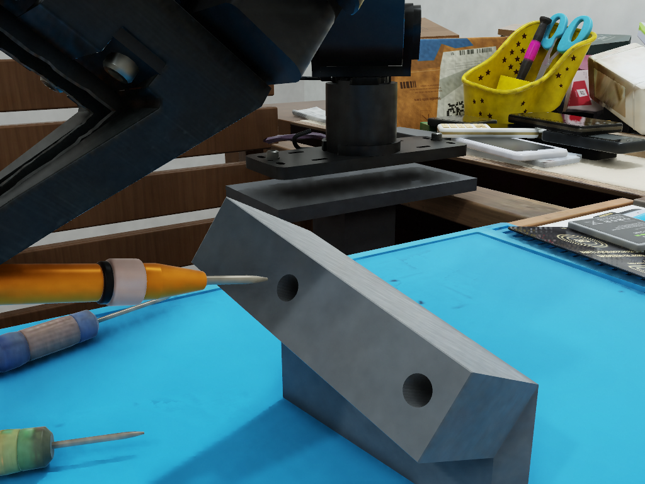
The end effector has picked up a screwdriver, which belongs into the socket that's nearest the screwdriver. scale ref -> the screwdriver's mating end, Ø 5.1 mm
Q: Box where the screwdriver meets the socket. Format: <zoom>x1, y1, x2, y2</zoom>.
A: <zoom>130, 150, 330, 350</zoom>
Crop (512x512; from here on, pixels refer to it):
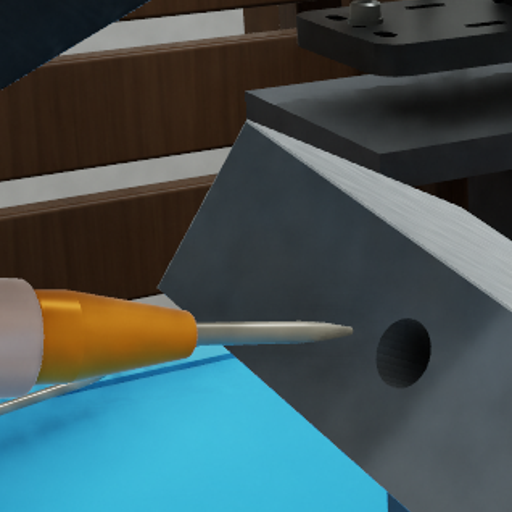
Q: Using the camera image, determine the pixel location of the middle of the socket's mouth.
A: (403, 353)
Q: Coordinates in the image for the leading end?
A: (350, 331)
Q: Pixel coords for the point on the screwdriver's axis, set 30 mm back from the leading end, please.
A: (66, 336)
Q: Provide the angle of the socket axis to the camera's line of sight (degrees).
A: 41.0°
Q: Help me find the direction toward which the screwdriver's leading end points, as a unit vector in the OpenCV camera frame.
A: [0.79, 0.02, 0.61]
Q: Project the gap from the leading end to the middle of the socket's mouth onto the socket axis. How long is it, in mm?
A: 6.8 mm
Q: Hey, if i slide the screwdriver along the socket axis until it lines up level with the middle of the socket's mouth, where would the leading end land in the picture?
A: (393, 343)
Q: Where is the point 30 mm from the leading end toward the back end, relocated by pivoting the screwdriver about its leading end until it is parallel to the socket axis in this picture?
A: (122, 265)
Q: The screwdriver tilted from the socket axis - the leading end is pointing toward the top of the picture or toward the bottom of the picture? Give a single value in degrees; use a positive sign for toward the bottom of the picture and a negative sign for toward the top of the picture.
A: -14.4
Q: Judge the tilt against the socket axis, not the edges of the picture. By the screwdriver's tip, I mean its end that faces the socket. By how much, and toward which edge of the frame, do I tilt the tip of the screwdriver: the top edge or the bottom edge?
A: 14.4° toward the bottom edge
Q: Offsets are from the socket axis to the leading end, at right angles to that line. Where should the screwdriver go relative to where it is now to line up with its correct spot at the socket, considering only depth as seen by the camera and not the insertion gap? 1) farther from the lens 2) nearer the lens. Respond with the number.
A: 2
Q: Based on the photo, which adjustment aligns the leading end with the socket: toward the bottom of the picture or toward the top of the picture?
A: down
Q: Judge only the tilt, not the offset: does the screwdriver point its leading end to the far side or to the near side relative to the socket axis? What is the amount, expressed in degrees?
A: near side, 13.5°
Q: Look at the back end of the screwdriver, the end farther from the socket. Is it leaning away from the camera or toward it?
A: Away
